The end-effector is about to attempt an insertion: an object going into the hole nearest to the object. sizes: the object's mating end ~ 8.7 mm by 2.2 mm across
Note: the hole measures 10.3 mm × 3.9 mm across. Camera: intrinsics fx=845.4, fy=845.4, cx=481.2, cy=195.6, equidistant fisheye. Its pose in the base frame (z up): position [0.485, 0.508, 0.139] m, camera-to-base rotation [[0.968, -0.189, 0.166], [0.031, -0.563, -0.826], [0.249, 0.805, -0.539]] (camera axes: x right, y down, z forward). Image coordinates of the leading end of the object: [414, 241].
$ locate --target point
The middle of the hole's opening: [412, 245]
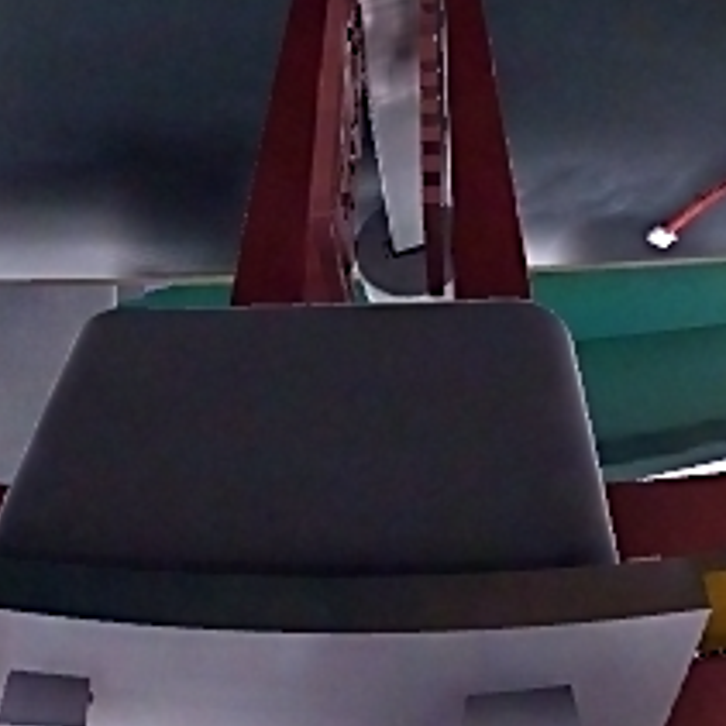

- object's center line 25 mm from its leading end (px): [407, 175]
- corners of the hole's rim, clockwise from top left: [385, 241], [435, 232], [438, 248], [388, 258]
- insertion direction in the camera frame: [0.05, 0.54, 0.84]
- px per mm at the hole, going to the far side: 4.3
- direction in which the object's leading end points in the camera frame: [-0.03, 0.51, 0.86]
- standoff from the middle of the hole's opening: 1.5 mm
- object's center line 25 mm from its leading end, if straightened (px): [397, 170]
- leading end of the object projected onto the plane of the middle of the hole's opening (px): [414, 245]

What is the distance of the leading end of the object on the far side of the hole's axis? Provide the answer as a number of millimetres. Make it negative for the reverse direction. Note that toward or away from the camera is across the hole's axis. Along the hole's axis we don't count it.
-0.2

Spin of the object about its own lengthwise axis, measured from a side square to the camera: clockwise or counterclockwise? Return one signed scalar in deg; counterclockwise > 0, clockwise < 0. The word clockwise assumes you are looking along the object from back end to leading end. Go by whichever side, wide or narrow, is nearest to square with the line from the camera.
15

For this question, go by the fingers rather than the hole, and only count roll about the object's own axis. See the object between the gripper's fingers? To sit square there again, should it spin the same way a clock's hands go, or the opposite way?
It should spin the same way as a clock's hands, by 19°.

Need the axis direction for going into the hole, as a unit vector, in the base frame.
[0.09, -1.00, 0.00]

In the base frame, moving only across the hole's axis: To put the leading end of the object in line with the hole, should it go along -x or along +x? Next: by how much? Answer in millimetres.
0.5 mm -x

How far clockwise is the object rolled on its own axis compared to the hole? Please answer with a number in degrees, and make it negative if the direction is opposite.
-11

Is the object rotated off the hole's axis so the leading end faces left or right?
left

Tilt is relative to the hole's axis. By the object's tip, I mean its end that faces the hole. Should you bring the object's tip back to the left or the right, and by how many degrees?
The right, 4°

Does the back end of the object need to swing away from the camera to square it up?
Yes

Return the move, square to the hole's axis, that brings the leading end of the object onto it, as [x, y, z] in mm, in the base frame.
[-0.5, 0.0, -0.2]
